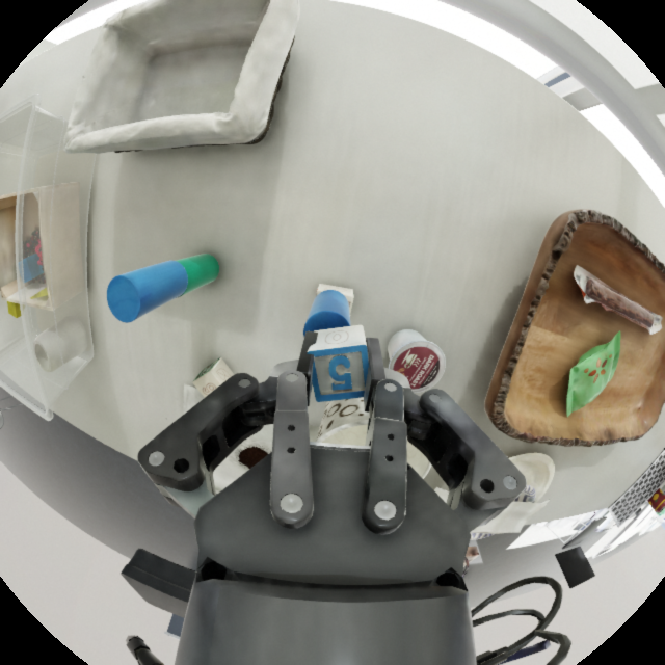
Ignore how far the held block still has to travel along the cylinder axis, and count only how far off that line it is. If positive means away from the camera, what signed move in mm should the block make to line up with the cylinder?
-7.7 mm

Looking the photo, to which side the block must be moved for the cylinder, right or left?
Left

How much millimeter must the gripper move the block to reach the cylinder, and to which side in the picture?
8.6 mm to the left

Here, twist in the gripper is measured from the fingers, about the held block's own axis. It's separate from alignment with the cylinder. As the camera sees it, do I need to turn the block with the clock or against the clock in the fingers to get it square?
with

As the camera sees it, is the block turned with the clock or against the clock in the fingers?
against
